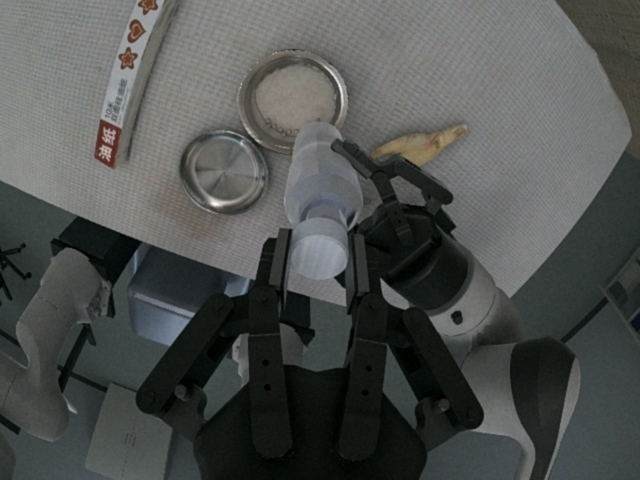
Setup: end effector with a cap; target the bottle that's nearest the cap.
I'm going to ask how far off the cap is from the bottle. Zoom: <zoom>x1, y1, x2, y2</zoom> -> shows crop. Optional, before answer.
<zoom>260, 170, 380, 290</zoom>
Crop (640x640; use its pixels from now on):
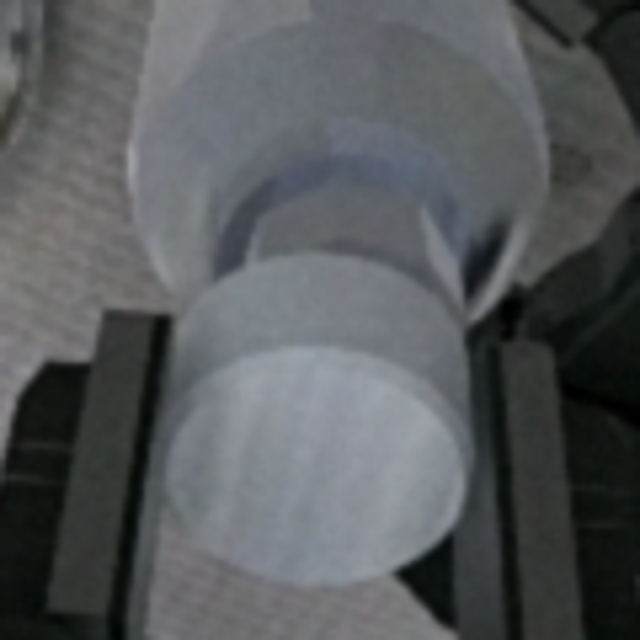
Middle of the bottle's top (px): [352, 338]
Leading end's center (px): [319, 374]
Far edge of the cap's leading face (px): [328, 483]
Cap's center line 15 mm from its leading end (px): [315, 472]
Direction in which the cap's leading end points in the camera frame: [0.03, -0.63, 0.77]
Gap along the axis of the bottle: 10 mm
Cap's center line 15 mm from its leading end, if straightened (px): [324, 466]

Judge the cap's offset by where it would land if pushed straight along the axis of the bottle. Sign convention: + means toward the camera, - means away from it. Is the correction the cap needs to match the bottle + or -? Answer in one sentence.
The correction is -.

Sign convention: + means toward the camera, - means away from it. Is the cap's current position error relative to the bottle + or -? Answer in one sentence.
The error is +.

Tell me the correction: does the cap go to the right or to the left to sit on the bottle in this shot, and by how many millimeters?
To the right, 4 millimeters

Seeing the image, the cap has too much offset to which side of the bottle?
The left
